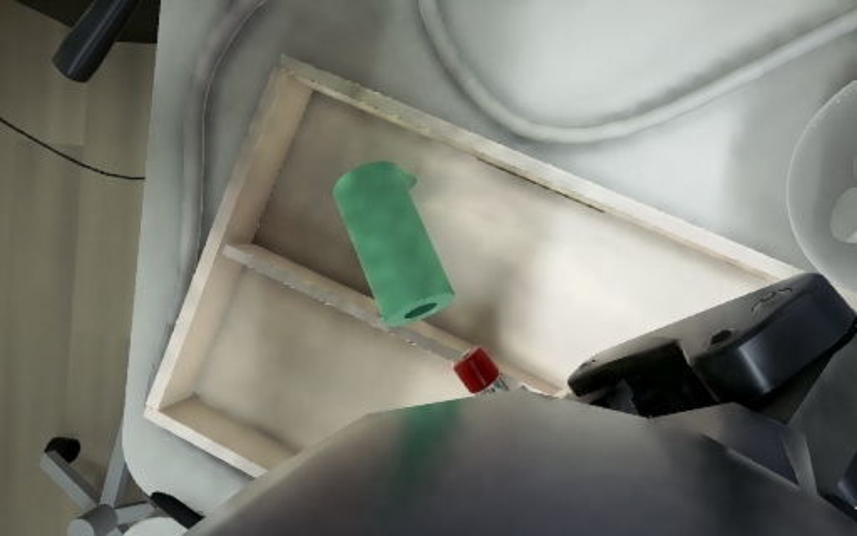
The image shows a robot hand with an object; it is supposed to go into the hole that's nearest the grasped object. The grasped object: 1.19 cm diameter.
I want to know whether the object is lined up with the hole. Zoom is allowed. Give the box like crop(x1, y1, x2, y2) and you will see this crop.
crop(330, 220, 520, 410)
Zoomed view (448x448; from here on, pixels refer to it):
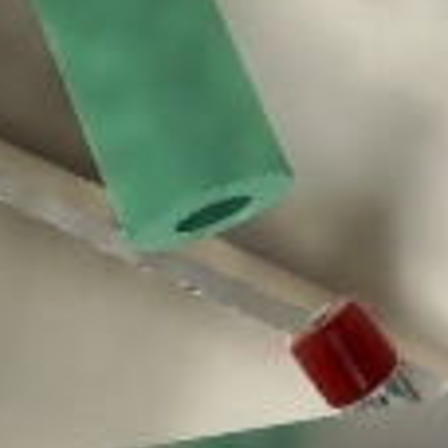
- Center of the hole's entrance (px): (213, 214)
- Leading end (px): (315, 315)
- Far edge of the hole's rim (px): (217, 222)
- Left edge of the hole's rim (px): (174, 230)
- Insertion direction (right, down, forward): [-0.38, -0.88, 0.29]
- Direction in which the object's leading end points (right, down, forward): [-0.60, -0.80, 0.00]
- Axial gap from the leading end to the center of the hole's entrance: 22.6 mm
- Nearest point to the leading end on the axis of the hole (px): (270, 350)
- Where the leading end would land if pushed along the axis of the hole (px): (251, 168)

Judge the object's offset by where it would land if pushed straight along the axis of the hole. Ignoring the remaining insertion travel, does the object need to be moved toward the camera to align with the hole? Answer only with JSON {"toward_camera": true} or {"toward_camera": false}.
{"toward_camera": false}

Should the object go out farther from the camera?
Yes

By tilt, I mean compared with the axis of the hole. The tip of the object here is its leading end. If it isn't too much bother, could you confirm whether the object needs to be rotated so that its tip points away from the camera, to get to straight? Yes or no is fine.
Yes

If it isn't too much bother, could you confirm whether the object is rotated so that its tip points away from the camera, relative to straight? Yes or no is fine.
No

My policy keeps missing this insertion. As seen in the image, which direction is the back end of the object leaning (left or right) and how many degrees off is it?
Right, 14 degrees

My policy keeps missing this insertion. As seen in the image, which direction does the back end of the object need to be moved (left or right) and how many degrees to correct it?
Left, 14 degrees

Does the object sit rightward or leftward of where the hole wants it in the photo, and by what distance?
Rightward, 7.8 mm

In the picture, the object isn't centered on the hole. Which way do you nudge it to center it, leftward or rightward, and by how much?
Leftward, 7.8 mm
